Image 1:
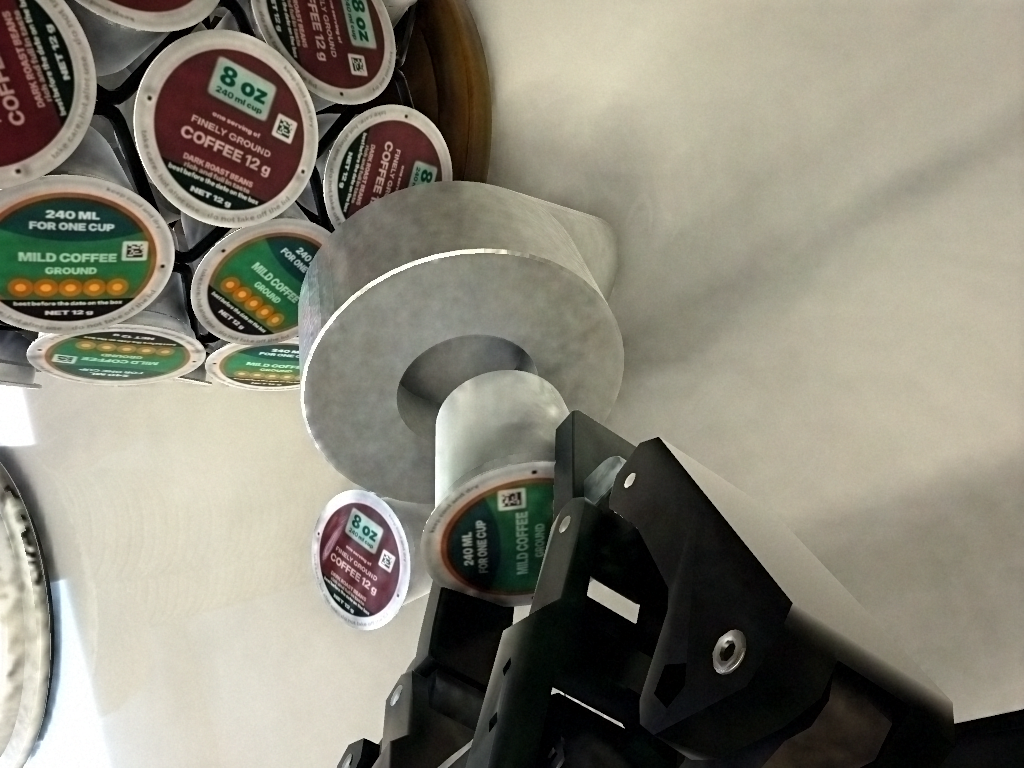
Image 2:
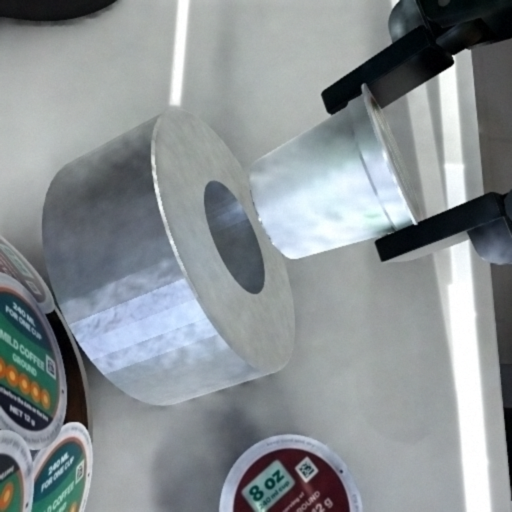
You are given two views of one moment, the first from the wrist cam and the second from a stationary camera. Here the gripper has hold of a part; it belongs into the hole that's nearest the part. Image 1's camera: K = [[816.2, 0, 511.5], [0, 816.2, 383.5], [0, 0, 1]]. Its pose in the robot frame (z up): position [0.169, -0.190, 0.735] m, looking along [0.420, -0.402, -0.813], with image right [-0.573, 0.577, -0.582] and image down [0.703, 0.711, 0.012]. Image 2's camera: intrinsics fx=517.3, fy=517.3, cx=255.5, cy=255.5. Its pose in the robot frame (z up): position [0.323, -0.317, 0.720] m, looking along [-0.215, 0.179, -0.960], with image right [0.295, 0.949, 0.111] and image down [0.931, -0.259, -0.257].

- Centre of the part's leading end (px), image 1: (500, 417)
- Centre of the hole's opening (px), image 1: (468, 393)
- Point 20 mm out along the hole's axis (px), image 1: (481, 440)
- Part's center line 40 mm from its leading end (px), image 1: (524, 526)
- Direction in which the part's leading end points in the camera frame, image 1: [-0.16, -0.62, 0.77]
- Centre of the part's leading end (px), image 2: (272, 211)
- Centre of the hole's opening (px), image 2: (236, 236)
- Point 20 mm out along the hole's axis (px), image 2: (289, 214)
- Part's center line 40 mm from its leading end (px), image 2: (382, 164)
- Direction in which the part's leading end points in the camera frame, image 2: [-0.86, 0.34, 0.38]
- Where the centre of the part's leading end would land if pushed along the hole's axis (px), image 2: (238, 226)
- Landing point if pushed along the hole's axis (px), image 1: (490, 387)

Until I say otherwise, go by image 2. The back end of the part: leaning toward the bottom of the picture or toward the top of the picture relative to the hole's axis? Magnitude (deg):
0°

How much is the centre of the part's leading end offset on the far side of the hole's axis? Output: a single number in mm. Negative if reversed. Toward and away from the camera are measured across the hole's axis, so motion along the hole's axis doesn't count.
5.8

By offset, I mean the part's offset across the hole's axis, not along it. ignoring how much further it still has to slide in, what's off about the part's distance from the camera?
it's too far

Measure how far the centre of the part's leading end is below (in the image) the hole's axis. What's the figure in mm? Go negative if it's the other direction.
-3.1

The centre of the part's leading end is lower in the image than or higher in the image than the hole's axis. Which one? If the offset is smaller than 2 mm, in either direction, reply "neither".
Higher

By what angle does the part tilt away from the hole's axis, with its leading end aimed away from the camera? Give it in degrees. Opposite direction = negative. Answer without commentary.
4

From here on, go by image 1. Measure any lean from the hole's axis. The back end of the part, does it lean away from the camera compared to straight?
No
